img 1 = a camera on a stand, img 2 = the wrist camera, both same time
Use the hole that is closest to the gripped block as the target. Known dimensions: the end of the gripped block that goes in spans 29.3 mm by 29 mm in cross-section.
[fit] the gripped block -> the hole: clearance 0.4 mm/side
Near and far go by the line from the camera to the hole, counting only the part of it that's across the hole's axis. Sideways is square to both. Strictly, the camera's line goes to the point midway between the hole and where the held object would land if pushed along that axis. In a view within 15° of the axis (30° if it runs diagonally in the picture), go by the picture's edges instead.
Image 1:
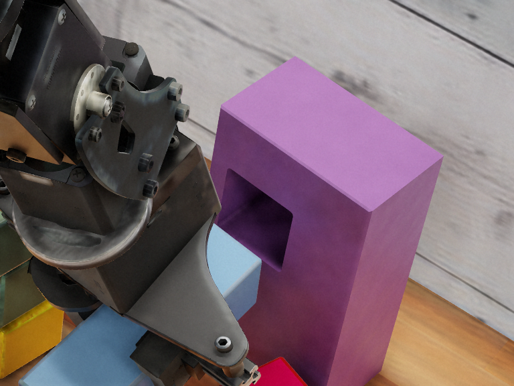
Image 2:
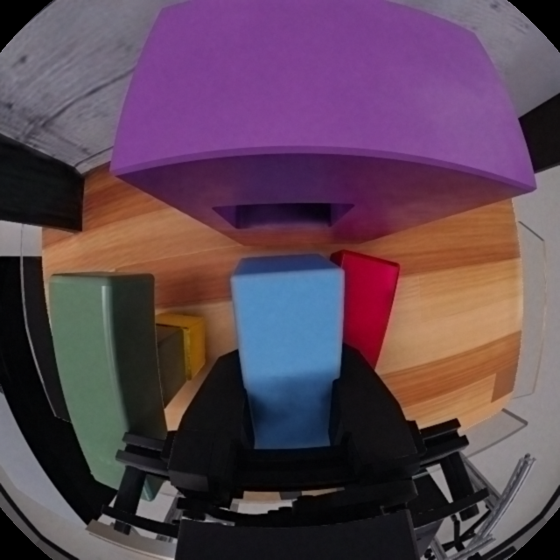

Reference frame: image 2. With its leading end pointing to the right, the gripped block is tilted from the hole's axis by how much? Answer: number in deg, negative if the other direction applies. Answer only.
-1.7
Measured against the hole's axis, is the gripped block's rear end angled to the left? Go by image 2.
no
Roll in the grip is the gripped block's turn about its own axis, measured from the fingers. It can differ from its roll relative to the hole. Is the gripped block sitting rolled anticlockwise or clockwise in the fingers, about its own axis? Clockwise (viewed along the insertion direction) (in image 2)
clockwise
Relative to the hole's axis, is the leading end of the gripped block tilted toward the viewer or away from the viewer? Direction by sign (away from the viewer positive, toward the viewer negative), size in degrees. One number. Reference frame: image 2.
-11.5
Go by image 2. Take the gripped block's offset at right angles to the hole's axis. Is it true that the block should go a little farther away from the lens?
No
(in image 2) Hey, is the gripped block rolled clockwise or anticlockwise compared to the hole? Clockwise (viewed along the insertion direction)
clockwise
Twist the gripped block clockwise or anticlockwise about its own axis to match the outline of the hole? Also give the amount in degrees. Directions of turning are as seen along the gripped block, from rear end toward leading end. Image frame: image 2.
anticlockwise, 4.7°
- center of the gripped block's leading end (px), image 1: (228, 256)
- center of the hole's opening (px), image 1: (254, 220)
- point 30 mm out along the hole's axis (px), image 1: (196, 262)
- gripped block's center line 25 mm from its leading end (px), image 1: (181, 302)
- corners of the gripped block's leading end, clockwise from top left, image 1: (199, 209), (264, 259), (257, 302), (195, 254)
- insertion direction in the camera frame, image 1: [0.65, -0.47, 0.60]
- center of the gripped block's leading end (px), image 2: (283, 261)
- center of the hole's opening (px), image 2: (283, 218)
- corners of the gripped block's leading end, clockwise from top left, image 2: (239, 257), (320, 252), (346, 268), (228, 275)
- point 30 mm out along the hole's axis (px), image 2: (285, 333)
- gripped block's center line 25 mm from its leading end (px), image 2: (287, 337)
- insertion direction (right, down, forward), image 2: [-0.02, -1.00, -0.05]
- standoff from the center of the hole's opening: 11.0 mm
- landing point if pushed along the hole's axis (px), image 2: (282, 225)
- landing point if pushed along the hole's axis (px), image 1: (249, 241)
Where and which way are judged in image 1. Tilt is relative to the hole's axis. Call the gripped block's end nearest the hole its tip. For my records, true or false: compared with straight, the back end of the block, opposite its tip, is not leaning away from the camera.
False
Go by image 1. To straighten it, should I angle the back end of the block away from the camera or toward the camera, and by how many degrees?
Toward the camera, 9.4 degrees
